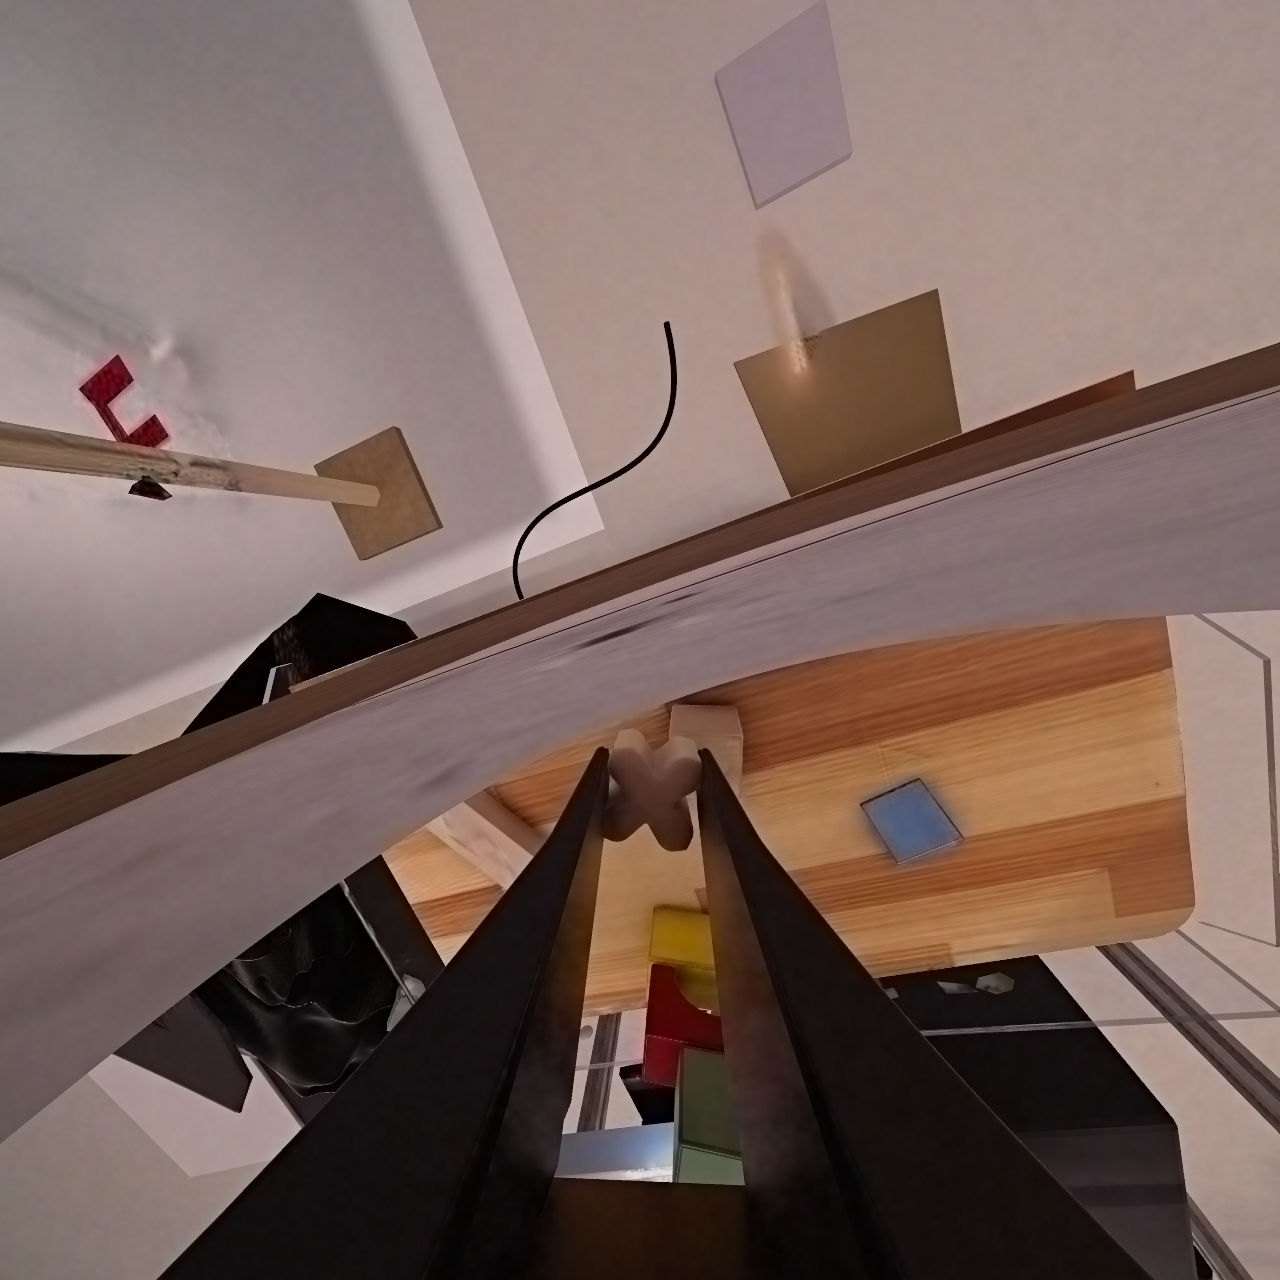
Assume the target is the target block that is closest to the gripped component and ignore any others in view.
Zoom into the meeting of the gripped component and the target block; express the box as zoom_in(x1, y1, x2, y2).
zoom_in(500, 620, 810, 930)
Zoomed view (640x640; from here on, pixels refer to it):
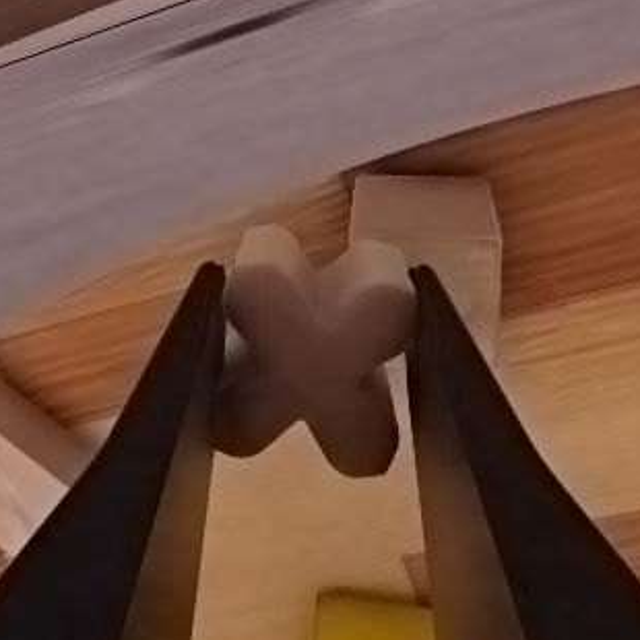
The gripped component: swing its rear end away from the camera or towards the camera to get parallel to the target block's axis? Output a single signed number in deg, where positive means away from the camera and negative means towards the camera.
+15
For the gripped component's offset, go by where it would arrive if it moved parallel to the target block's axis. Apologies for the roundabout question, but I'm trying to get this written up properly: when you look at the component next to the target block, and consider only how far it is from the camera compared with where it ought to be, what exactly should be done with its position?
Move it farther from the camera
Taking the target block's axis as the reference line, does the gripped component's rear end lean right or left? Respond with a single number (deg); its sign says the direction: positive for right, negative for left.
+5
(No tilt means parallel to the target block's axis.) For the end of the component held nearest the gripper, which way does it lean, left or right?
right
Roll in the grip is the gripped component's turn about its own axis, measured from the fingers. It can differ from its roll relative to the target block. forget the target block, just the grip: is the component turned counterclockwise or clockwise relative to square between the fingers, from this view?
clockwise
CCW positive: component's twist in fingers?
-8°
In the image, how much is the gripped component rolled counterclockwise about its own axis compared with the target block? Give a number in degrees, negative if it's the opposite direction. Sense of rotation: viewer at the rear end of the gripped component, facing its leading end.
-9
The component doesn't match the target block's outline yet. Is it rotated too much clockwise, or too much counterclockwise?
It's rotated too much clockwise.
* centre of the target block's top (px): (424, 305)
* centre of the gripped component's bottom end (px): (312, 311)
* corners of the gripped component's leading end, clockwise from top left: (242, 218), (405, 244), (381, 406), (218, 379)
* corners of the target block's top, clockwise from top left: (348, 233), (503, 238), (498, 375), (350, 367)
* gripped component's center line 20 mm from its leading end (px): (310, 359)
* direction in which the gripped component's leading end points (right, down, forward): [0.04, 0.01, 1.00]
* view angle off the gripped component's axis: 17 degrees
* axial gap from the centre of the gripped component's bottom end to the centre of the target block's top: 35 mm
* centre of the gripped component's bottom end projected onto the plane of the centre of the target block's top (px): (329, 212)
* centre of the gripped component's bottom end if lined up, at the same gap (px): (431, 426)
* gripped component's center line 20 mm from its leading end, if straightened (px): (297, 395)
